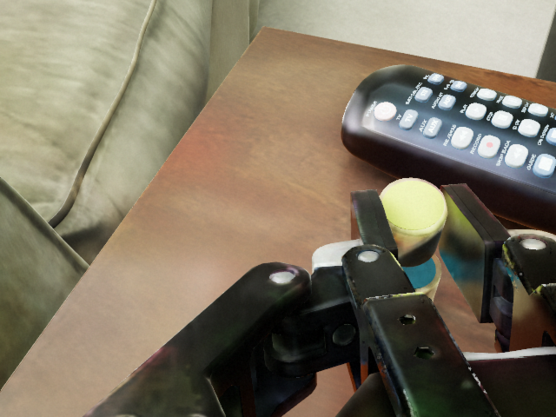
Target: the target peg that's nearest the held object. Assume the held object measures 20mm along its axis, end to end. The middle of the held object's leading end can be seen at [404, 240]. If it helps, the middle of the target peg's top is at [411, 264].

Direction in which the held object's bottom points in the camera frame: [0.06, 0.54, 0.84]
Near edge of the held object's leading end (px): [398, 267]
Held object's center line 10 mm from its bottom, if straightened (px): [409, 217]
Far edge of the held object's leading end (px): [411, 214]
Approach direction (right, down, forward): [0.01, 0.67, 0.74]
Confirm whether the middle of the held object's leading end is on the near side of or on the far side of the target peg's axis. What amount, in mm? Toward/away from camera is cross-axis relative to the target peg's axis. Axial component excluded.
0.2 mm to the far side
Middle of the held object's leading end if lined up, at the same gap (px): [416, 243]
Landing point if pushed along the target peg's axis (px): [400, 260]
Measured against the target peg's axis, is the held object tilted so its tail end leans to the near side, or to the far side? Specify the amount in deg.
10 deg to the near side
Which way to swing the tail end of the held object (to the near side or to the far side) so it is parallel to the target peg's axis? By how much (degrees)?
10 deg to the far side
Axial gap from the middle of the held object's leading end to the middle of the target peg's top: 9.8 mm
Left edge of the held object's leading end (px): [373, 232]
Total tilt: 10 deg
